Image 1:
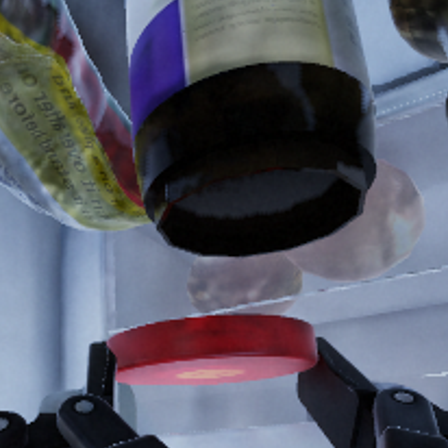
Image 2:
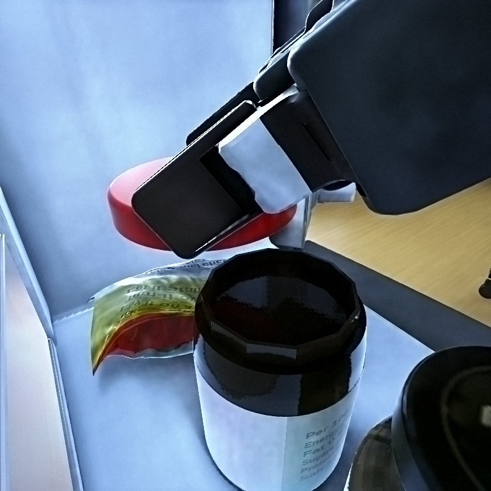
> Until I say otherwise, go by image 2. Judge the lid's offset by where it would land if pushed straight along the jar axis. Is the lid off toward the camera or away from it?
away
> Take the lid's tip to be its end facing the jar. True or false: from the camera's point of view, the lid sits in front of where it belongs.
False
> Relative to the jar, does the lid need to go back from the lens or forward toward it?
Forward toward the lens, 13.1 mm.
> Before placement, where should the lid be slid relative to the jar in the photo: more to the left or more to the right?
It should be slid more to the right.
